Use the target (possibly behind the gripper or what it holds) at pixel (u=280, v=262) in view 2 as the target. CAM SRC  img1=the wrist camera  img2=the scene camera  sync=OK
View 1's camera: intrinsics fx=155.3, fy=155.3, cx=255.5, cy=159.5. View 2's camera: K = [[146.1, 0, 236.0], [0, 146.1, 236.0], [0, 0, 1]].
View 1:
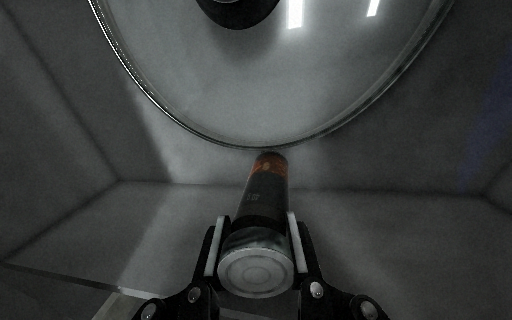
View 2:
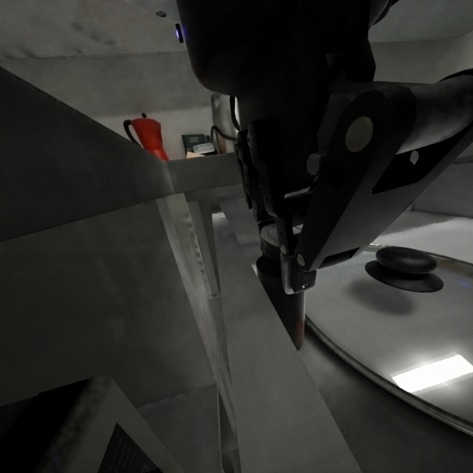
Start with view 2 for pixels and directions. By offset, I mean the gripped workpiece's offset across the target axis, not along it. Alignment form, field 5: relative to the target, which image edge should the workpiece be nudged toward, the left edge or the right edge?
Left edge

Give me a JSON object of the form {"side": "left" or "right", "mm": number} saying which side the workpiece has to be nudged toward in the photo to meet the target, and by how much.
{"side": "left", "mm": 4.2}

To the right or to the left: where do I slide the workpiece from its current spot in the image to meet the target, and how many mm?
To the left, 4.2 mm

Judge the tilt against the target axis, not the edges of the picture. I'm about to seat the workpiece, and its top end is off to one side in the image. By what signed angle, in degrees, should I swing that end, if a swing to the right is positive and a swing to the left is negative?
-10°

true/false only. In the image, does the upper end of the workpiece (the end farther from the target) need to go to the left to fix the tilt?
true

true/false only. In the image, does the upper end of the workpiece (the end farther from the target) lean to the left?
false

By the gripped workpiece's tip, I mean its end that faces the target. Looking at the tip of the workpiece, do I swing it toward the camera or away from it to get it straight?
Toward

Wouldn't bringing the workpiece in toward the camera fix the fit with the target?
Yes
